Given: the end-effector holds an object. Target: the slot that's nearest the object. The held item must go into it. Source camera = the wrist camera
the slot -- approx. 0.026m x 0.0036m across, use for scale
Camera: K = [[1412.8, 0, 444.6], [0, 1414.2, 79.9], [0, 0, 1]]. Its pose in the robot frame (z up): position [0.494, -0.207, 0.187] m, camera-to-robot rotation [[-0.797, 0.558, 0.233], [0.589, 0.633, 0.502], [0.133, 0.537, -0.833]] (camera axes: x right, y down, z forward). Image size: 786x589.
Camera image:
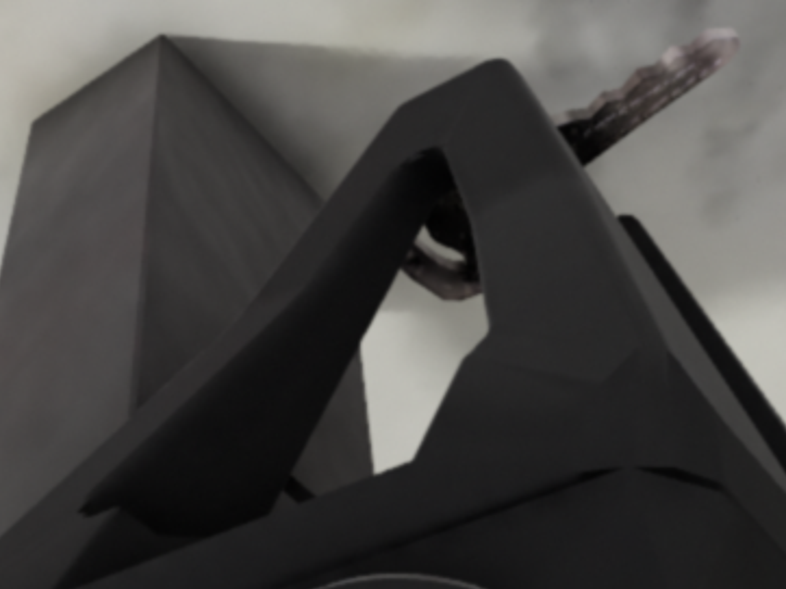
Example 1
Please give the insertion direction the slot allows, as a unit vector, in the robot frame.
[1.00, -0.05, 0.00]

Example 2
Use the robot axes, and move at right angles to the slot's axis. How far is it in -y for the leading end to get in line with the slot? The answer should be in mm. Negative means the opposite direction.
-10.1

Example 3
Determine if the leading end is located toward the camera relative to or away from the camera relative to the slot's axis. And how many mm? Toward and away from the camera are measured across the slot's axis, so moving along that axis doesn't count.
toward, 0.8 mm

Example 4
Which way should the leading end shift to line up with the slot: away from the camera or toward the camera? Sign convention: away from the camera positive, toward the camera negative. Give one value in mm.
0.8

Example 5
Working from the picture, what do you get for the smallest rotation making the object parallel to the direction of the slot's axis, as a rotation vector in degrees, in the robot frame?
[0, 2, -1]

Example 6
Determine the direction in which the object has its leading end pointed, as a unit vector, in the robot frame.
[1.00, -0.04, 0.03]

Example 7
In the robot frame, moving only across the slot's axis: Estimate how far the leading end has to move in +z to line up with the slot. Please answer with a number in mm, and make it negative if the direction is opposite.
7.1

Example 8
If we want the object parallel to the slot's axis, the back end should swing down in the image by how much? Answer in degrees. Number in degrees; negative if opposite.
1

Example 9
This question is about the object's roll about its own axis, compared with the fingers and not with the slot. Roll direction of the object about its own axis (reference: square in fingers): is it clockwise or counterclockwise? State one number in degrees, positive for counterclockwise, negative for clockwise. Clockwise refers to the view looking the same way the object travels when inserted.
2
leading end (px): (393, 260)
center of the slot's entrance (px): (264, 463)
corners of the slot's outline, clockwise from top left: (193, 391), (330, 508), (331, 532), (193, 414)
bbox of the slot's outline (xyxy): [193, 391, 331, 532]
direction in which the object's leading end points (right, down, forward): [-0.81, 0.55, 0.19]
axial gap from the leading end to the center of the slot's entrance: 26.5 mm
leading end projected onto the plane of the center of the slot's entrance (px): (210, 373)
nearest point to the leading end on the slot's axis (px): (451, 353)
